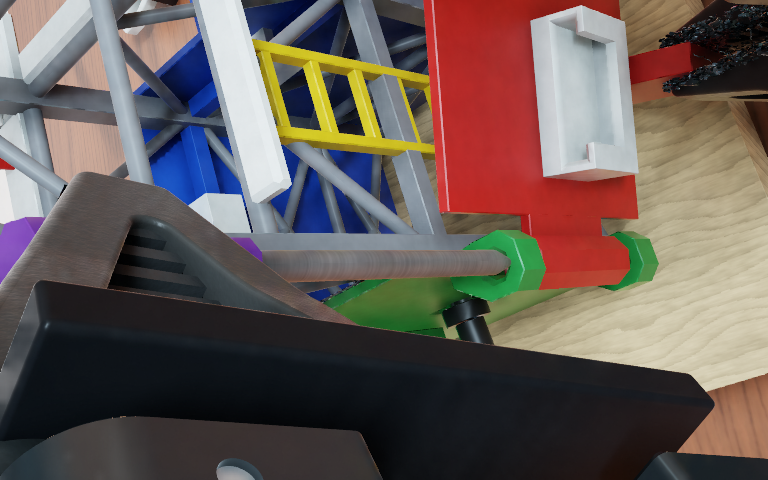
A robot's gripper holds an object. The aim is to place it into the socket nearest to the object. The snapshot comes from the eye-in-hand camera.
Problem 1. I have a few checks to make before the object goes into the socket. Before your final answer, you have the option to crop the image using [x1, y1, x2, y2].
[430, 200, 560, 330]
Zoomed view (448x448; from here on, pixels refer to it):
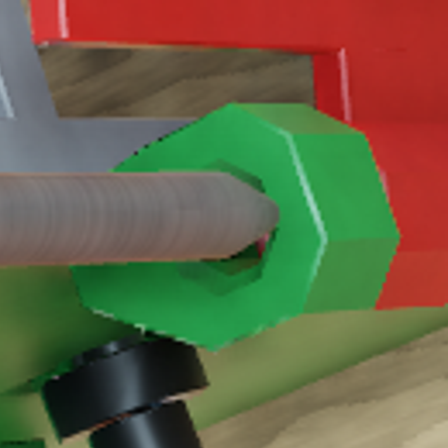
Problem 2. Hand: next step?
Move the object 0.8 mm toward the bottom of the picture and 4.8 mm away from the viewer. Then slide it straight in.
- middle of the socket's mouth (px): x=219, y=227
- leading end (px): x=268, y=214
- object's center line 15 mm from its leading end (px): x=137, y=216
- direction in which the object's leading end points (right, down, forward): [0.68, 0.01, 0.73]
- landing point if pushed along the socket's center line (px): x=275, y=214
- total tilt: 0.9°
